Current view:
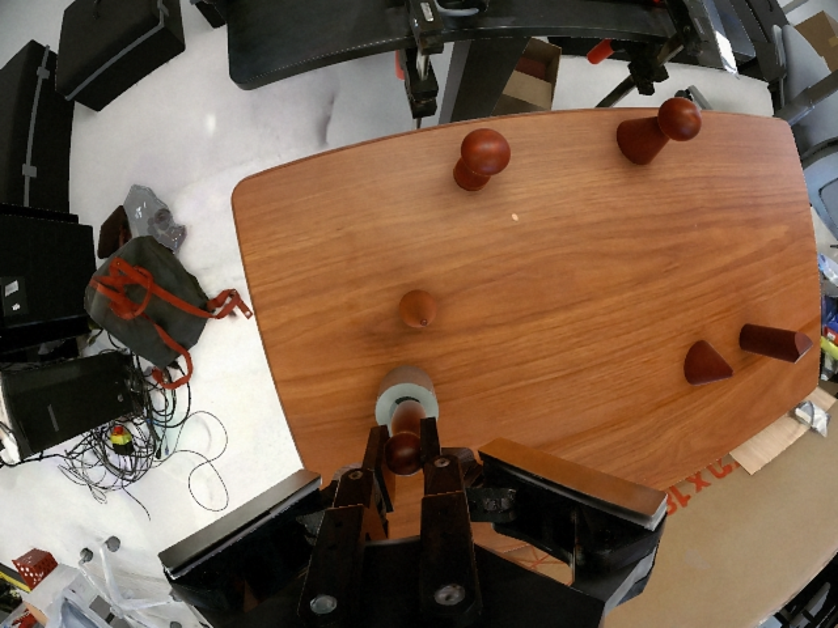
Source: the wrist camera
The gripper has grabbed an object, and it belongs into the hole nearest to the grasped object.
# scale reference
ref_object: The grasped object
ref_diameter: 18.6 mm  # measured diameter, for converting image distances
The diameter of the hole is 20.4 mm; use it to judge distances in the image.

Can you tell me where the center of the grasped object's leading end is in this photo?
[410, 414]
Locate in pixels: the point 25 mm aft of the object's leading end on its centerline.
[408, 427]
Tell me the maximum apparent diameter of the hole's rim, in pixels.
36
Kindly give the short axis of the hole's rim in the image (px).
33
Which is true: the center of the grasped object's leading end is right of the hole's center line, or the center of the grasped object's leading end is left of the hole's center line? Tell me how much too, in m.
0.0017 m right
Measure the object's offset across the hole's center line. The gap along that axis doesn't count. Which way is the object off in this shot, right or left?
It's off to the right.
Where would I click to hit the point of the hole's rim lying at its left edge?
[389, 413]
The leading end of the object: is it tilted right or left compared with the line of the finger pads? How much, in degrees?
1° left
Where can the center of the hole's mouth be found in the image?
[407, 413]
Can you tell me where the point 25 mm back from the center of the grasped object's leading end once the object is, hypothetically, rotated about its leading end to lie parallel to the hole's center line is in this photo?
[410, 432]
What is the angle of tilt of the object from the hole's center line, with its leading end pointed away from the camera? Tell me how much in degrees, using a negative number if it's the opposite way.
6
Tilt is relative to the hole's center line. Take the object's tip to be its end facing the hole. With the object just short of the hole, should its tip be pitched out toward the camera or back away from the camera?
Out toward the camera
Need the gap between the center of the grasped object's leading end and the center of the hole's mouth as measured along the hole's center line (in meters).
0.0027
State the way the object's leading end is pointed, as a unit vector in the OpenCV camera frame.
[0.01, 0.01, 1.00]
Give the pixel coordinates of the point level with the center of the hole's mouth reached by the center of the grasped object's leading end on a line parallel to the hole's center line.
[410, 413]
